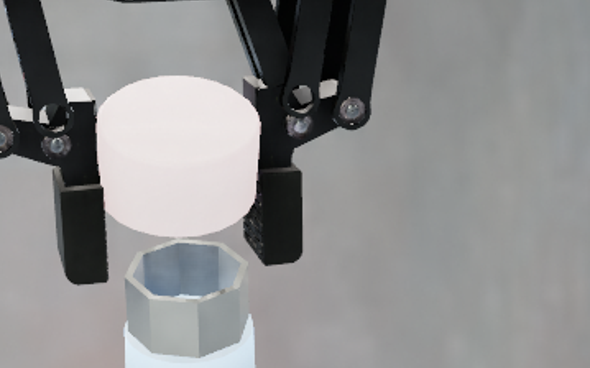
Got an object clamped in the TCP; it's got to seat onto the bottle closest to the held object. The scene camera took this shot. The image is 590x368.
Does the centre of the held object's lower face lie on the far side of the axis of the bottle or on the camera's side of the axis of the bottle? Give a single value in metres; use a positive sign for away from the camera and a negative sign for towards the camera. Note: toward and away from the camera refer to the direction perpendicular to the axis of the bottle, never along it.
-0.004

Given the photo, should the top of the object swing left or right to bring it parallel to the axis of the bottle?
left

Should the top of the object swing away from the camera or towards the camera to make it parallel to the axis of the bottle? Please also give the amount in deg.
9° away

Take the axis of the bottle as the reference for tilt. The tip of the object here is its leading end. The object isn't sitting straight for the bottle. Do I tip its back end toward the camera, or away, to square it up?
Away

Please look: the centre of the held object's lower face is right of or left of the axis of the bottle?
left

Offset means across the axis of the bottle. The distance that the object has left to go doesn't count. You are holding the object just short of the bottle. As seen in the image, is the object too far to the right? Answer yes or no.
No

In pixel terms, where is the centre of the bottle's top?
(187, 269)

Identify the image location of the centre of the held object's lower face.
(176, 187)

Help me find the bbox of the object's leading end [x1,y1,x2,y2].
[96, 141, 256, 237]

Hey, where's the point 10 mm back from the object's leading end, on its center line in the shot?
(178, 144)

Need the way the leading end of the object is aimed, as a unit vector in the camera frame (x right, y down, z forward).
[-0.06, 0.82, 0.58]

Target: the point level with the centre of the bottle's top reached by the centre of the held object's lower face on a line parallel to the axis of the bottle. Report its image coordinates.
(180, 281)

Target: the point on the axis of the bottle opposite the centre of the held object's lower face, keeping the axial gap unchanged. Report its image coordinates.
(183, 176)
